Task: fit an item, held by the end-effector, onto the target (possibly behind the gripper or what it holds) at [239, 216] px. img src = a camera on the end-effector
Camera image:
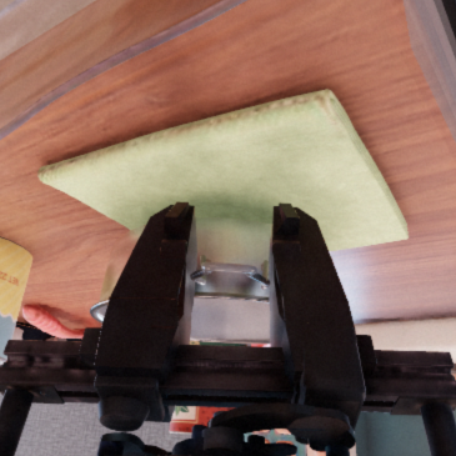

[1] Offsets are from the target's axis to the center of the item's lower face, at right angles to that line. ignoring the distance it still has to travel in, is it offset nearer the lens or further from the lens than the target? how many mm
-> further from the lens, 25.3 mm
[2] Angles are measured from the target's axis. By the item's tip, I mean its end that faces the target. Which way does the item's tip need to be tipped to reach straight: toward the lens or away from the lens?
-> Away from the lens, by 2°.
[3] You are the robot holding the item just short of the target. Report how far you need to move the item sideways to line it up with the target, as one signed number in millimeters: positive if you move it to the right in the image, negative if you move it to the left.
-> +5.8 mm
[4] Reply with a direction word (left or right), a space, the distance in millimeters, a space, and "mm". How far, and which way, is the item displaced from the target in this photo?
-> left 5.8 mm
